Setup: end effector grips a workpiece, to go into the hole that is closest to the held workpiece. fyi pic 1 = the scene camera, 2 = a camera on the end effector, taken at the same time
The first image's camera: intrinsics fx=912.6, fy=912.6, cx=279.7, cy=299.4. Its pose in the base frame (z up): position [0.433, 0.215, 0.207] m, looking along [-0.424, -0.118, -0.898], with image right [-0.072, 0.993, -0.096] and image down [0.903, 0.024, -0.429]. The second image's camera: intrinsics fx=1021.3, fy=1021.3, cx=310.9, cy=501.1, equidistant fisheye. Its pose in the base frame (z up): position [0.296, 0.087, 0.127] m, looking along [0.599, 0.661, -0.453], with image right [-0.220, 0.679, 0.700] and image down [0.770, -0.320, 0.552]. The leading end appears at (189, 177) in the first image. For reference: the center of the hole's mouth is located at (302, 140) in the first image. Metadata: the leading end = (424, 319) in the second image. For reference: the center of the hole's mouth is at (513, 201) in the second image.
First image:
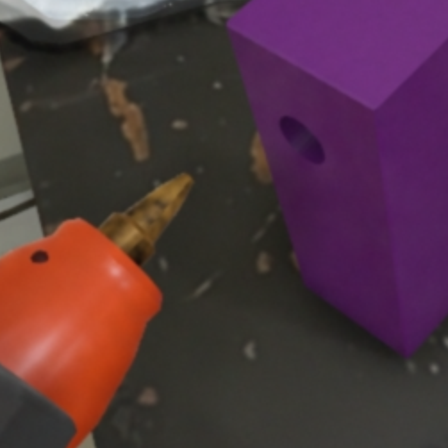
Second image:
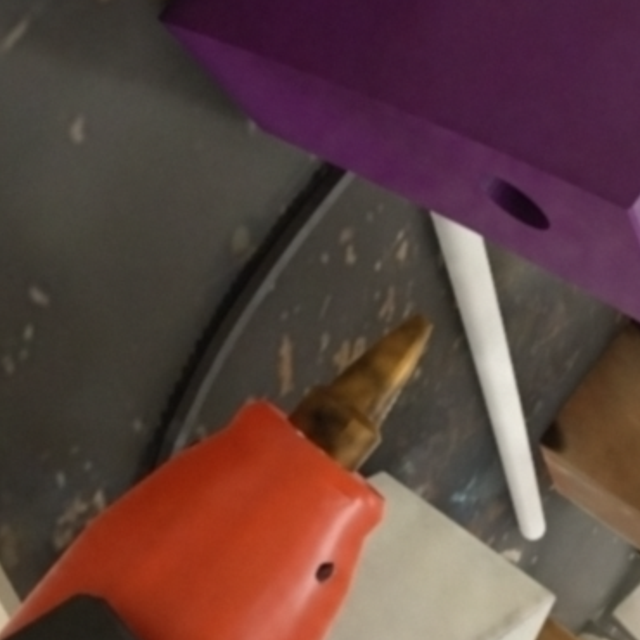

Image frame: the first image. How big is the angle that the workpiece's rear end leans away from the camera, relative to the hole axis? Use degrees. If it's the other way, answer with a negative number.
3
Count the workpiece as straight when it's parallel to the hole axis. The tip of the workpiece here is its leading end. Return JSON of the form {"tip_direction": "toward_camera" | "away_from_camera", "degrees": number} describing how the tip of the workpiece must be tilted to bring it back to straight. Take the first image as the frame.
{"tip_direction": "away_from_camera", "degrees": 3}
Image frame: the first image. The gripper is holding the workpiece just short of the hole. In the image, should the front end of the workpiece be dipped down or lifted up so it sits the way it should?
down
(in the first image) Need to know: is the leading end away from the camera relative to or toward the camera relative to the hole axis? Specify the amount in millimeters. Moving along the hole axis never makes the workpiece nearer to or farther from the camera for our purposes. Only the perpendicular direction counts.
Away, 0.4 mm
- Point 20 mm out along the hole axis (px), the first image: (227, 212)
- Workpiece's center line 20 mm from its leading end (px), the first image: (110, 257)
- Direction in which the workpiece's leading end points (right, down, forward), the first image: [0.66, -0.72, 0.20]
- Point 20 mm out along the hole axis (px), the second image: (421, 325)
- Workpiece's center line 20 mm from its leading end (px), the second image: (314, 452)
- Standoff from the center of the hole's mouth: 20.6 mm
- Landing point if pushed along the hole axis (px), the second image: (525, 183)
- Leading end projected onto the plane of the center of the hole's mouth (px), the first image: (267, 104)
